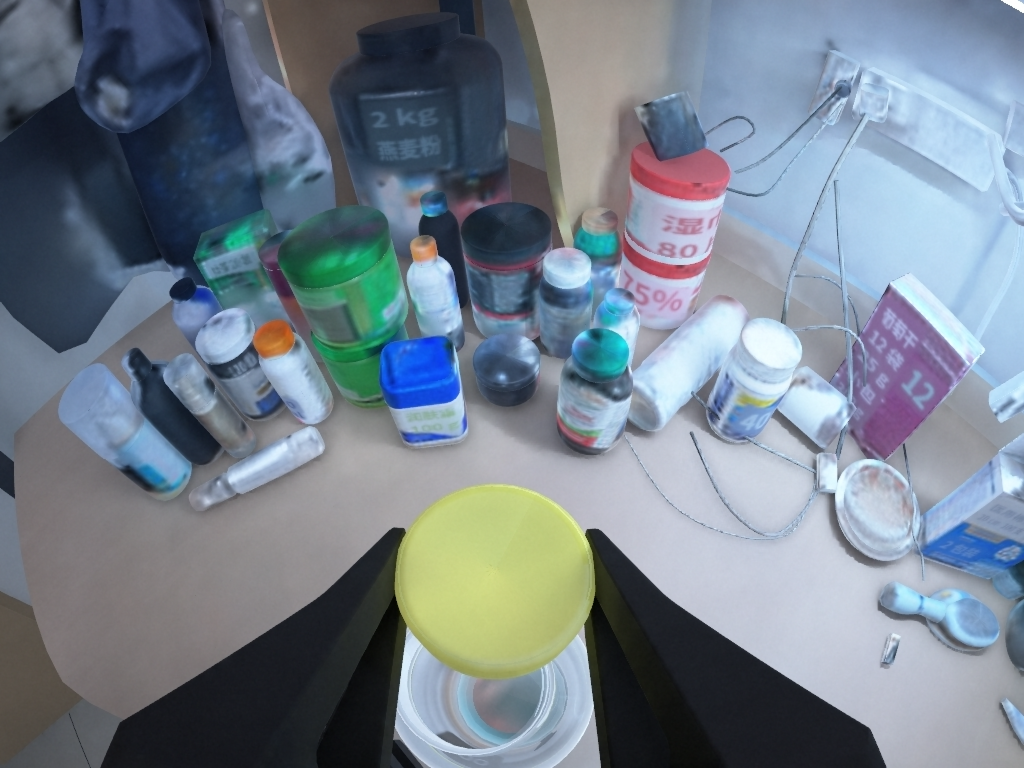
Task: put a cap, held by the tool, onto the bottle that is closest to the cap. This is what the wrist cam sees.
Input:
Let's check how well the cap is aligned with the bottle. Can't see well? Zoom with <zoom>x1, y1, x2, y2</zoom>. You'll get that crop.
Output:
<zoom>160, 218, 710, 768</zoom>
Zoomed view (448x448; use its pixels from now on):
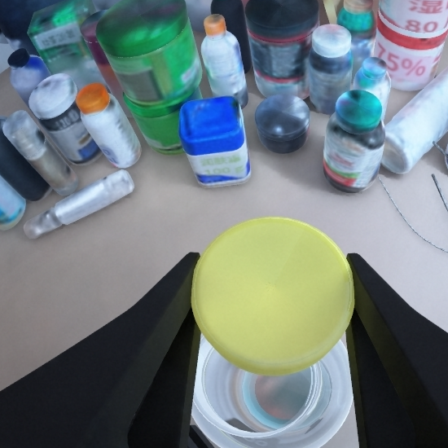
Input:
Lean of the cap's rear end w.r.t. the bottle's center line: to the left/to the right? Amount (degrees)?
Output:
right, 5 degrees
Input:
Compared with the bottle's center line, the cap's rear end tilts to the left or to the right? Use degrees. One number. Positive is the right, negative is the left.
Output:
5
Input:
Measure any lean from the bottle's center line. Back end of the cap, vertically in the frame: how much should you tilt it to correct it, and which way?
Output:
2°, down
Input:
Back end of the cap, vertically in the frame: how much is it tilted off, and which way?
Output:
2°, up
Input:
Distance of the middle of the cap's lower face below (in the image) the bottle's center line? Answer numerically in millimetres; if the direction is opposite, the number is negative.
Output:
-20.6
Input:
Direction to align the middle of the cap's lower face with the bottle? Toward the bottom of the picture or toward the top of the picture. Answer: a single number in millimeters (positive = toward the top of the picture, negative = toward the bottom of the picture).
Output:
-20.6
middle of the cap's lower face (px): [273, 305]
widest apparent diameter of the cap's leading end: 145 px
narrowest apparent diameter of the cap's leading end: 135 px
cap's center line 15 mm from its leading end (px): [272, 290]
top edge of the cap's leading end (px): [273, 240]
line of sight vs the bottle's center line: 9 degrees
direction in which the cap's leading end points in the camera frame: [-0.03, 0.64, 0.77]
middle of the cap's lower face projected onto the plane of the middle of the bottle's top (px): [274, 308]
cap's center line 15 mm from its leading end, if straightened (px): [267, 292]
